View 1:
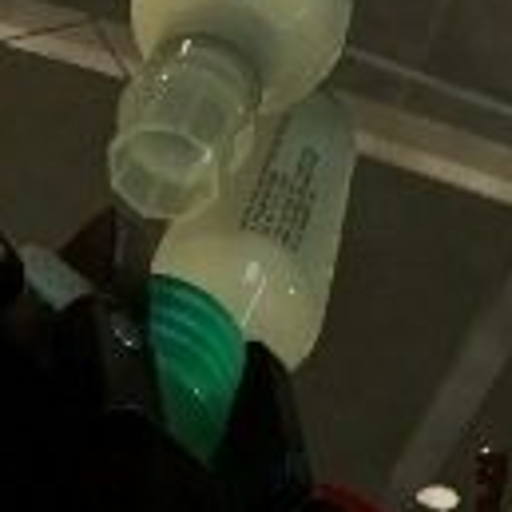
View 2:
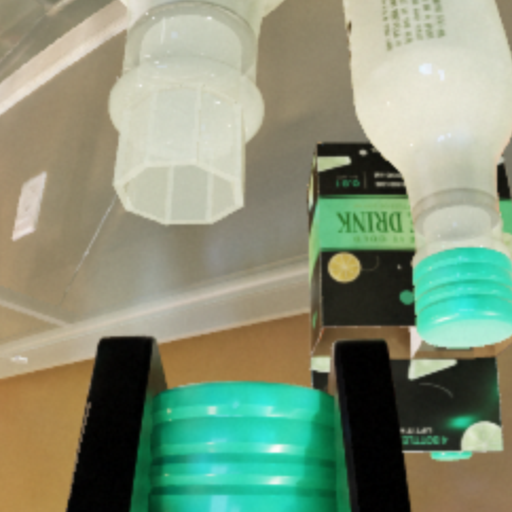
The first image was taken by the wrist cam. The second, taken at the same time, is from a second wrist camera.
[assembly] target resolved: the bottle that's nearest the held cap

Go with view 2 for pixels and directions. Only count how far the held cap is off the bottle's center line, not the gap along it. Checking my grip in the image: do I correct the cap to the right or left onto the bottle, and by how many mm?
Left, 10.6 mm
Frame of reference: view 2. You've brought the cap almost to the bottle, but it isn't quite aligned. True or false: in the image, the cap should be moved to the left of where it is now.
True
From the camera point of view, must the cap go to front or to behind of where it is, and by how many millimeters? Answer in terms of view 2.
To behind, 1.3 mm
